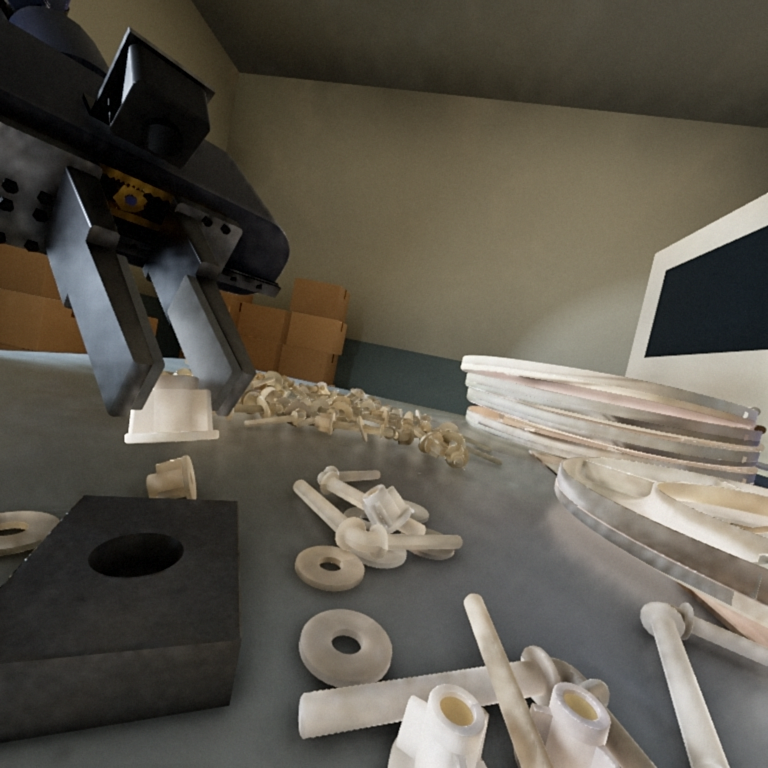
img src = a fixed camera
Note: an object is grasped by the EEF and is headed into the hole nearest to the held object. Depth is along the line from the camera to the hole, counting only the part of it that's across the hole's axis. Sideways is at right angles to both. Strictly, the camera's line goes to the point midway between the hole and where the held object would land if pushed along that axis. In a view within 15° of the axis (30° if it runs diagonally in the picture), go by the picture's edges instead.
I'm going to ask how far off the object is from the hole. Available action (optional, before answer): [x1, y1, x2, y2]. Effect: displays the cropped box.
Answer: [0, 280, 360, 640]
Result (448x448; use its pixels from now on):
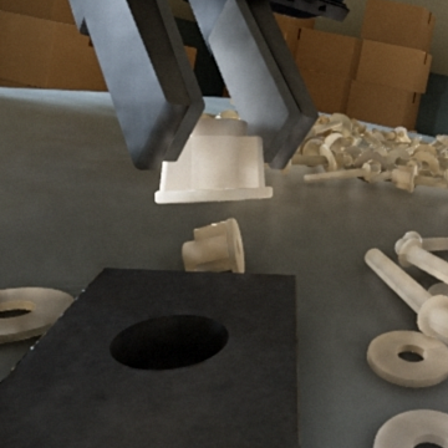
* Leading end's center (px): (217,199)
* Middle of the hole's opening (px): (172,339)
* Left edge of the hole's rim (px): (110,343)
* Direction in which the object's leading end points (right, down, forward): [0.04, 0.99, -0.10]
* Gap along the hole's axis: 37.8 mm
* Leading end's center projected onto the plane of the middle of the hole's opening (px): (191,352)
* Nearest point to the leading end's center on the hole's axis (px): (197,191)
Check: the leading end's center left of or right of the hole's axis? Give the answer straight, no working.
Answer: Right
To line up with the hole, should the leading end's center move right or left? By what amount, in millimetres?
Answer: Left, 4.3 mm
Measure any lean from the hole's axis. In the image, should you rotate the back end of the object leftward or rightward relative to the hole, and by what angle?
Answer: Rightward, 7°
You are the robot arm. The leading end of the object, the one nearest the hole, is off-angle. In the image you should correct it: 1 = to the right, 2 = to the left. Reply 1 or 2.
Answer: 2
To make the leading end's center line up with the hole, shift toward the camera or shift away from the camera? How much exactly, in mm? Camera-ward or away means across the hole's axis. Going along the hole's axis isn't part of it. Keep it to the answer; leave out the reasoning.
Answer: Away, 6.2 mm
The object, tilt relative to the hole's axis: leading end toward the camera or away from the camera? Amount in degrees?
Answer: Toward, 15 deg
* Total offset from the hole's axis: 7.5 mm
